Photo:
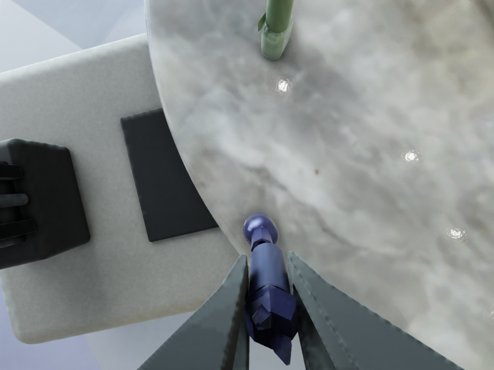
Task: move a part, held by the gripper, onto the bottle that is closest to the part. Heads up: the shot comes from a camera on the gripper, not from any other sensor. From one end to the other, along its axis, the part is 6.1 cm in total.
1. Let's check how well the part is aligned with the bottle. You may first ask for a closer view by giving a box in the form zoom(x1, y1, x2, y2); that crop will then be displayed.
zoom(200, 210, 320, 330)
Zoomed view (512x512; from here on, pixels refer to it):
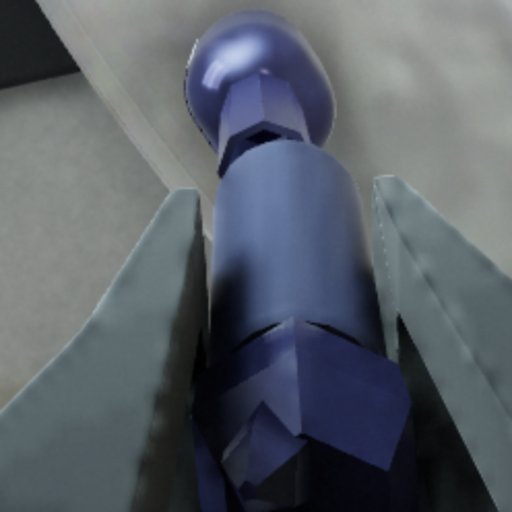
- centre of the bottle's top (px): (267, 169)
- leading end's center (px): (287, 208)
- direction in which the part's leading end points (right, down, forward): [0.05, -0.16, 0.99]
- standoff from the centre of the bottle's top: 20.8 mm
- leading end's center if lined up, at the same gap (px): (269, 214)
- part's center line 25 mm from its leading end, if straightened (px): (296, 283)
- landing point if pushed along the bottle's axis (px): (282, 163)
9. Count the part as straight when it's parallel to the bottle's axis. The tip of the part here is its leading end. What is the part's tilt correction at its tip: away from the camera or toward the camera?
The tip needs 8° away from the camera.
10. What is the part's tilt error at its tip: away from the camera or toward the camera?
The tip is off by 8° toward the camera.
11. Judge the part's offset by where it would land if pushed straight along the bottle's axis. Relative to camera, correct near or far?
Far
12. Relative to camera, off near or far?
Near
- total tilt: 8°
